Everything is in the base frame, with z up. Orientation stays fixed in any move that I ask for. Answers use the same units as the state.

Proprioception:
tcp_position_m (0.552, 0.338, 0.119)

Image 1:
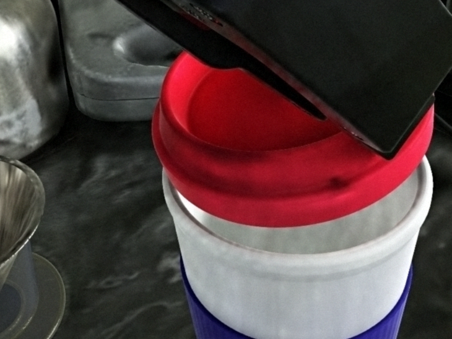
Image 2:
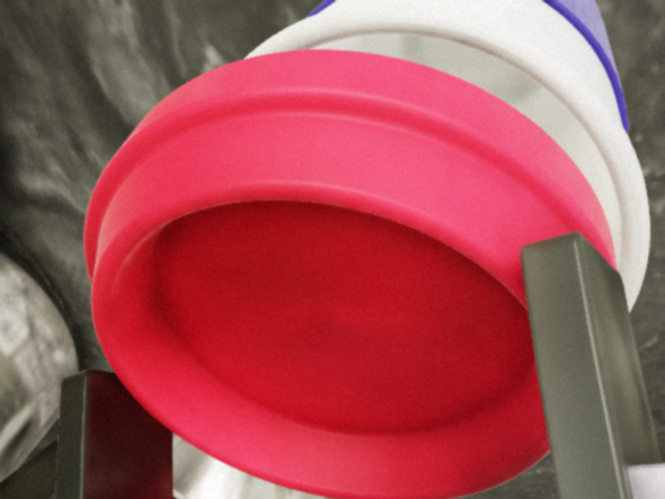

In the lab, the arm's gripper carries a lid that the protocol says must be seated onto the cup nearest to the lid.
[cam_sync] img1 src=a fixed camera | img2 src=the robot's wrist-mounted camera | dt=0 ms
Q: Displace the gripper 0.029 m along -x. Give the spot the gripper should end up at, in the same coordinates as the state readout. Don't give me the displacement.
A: (0.523, 0.338, 0.119)

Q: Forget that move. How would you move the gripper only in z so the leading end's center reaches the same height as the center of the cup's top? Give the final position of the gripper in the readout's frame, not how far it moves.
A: (0.552, 0.338, 0.106)
